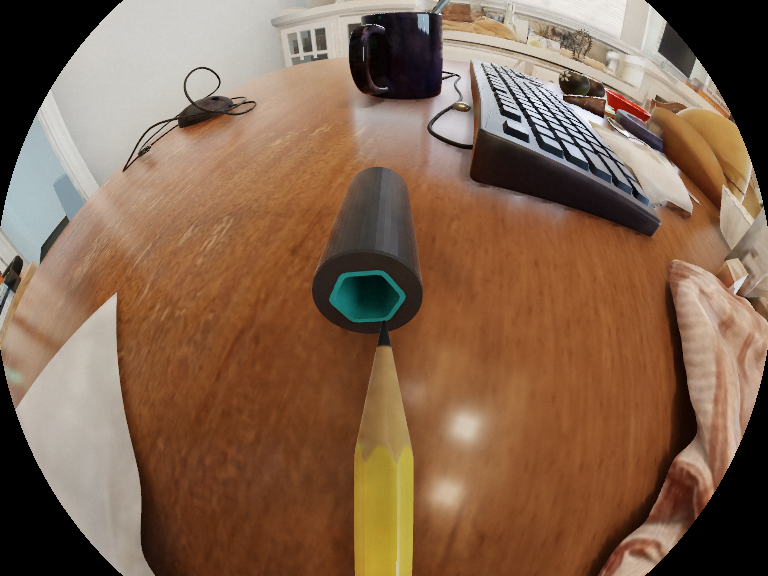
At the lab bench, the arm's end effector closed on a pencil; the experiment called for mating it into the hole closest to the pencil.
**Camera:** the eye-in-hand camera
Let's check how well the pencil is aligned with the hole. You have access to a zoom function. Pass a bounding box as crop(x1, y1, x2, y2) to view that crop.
crop(240, 236, 580, 576)
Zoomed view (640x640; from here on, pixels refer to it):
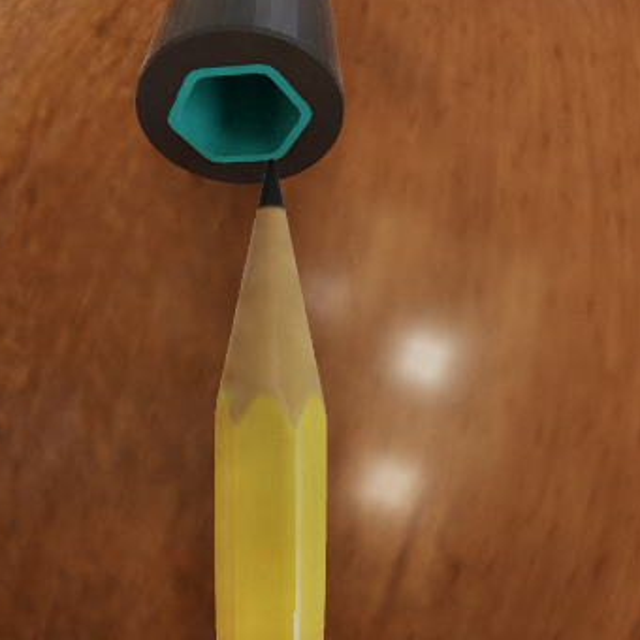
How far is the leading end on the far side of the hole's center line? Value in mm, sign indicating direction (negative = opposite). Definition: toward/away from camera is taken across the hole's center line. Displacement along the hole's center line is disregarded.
1.4
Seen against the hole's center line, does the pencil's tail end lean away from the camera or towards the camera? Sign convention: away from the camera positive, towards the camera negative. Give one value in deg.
20
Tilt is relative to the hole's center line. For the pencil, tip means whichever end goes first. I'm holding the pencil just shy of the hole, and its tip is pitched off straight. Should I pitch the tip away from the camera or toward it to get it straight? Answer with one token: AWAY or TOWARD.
AWAY
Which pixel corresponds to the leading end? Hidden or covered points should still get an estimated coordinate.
x=271, y=158
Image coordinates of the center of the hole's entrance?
x=238, y=118
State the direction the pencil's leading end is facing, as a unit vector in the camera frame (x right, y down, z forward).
[0.00, -0.88, 0.48]
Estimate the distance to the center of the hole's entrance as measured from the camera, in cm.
4.1 cm
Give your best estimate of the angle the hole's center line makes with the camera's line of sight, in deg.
44 deg
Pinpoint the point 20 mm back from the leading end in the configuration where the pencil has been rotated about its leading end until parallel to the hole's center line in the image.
x=263, y=414
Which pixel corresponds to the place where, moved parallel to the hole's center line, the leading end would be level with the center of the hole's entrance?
x=271, y=132
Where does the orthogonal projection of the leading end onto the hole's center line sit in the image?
x=236, y=143
